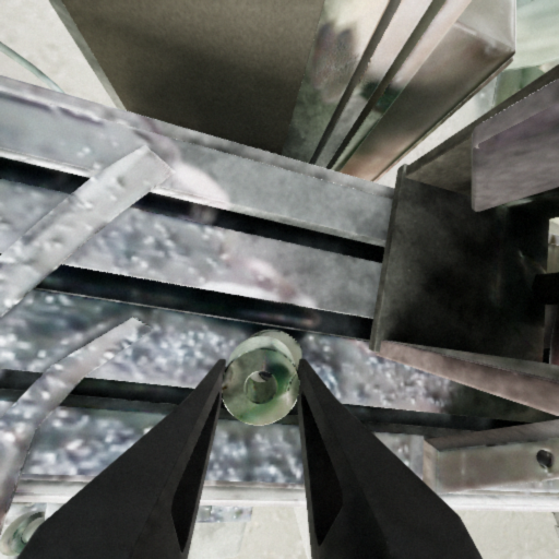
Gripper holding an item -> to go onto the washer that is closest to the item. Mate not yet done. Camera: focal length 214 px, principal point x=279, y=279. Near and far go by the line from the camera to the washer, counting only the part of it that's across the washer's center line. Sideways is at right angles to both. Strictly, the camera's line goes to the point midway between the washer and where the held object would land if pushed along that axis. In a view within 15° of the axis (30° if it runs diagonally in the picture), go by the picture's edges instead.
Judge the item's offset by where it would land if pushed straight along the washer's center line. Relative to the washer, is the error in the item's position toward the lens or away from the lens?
Toward the lens
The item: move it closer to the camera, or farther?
Farther
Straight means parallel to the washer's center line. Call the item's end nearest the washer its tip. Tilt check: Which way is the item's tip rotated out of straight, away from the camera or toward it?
The tip is rotated 6° toward the camera.
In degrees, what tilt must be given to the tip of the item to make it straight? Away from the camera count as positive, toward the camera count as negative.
+6°
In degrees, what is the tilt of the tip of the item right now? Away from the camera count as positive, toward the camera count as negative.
-6°
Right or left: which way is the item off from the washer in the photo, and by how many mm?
Left, 6.4 mm
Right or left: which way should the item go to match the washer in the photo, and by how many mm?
Right, 6.4 mm
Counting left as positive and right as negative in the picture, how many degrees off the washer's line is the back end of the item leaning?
9°
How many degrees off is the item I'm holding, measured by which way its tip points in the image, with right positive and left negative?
9°
